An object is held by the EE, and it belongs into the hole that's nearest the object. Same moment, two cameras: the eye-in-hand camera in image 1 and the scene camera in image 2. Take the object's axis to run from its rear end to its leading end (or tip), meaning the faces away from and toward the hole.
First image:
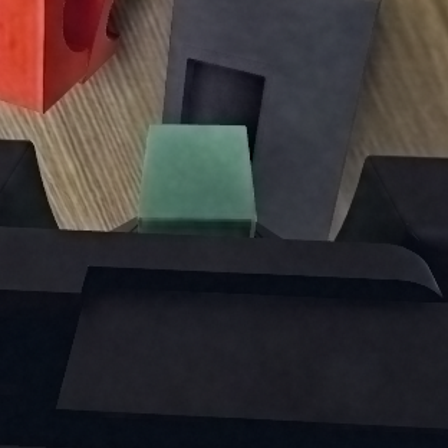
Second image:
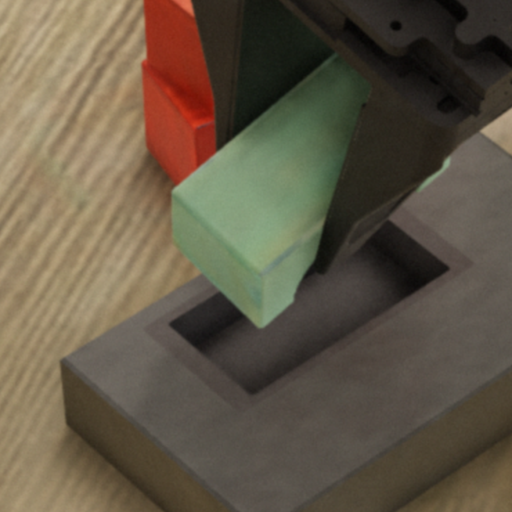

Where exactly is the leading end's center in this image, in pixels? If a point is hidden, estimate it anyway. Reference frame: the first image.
(195, 186)
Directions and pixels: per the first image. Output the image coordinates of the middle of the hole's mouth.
(216, 135)
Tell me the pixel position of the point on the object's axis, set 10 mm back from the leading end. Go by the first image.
(195, 217)
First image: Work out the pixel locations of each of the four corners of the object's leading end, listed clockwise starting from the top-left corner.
(148, 122), (246, 123), (234, 240), (153, 239)
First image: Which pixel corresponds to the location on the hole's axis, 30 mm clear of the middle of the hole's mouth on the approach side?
(195, 193)
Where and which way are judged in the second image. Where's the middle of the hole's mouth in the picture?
(310, 296)
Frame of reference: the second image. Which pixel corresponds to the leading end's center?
(312, 204)
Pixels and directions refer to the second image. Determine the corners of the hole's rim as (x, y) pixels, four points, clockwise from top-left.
(167, 323), (366, 201), (451, 268), (251, 396)
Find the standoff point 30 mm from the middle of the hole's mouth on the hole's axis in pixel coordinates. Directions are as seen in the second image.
(307, 204)
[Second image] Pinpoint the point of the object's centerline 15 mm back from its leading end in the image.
(312, 176)
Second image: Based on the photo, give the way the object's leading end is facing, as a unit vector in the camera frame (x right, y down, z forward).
[-0.05, 0.42, 0.90]
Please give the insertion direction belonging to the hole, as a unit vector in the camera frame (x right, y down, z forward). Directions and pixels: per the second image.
[-0.01, 0.72, 0.69]
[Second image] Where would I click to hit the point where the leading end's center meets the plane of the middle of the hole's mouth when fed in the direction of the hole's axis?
(314, 292)
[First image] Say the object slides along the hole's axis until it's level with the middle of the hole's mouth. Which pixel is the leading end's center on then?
(216, 132)
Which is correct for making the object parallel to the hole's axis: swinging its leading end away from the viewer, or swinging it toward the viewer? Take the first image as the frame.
away
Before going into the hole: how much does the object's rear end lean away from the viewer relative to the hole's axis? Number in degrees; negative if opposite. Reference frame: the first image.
+9
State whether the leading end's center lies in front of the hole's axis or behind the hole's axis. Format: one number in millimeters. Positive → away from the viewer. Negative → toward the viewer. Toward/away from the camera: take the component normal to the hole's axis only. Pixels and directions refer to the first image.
-1.4
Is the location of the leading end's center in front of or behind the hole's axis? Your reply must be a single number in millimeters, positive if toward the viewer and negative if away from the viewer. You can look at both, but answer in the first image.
+1.4
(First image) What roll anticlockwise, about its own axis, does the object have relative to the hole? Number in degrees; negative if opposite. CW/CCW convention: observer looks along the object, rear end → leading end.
+3
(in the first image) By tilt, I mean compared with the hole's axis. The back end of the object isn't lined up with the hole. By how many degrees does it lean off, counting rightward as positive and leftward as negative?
+19°
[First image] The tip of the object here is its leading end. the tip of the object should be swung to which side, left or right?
right
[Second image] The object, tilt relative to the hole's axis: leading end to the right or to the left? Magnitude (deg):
1° left
